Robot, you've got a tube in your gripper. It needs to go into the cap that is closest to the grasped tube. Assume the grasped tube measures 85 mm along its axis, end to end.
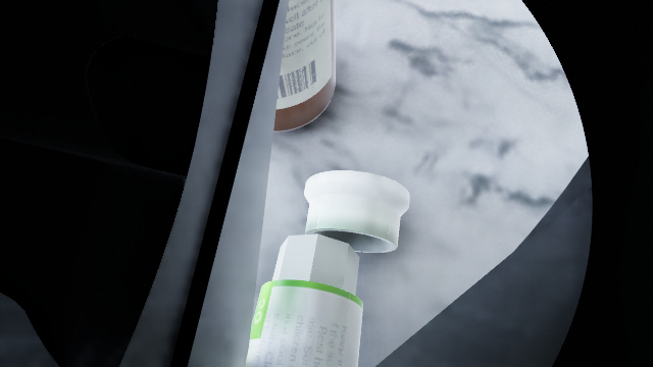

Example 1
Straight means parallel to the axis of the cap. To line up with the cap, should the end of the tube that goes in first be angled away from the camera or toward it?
toward
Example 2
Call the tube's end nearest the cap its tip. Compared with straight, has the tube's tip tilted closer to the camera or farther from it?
Farther from the camera.
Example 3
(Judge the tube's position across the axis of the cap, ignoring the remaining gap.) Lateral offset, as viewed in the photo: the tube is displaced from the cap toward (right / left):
Left
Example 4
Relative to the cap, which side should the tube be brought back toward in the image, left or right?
Right
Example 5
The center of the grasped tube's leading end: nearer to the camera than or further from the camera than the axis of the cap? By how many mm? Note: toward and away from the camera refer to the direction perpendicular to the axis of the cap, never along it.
Nearer, 3 mm
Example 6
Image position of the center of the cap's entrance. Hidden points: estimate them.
(350, 242)
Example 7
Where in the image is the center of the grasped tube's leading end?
(319, 251)
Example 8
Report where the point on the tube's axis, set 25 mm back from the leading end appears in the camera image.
(304, 340)
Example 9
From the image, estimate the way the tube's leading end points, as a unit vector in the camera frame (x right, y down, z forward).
[0.15, -0.82, 0.55]
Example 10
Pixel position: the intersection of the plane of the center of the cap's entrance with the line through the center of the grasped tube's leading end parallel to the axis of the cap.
(322, 235)
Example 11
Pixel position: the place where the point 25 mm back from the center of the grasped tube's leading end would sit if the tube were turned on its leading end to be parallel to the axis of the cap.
(305, 341)
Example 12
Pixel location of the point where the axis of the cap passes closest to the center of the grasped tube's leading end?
(348, 257)
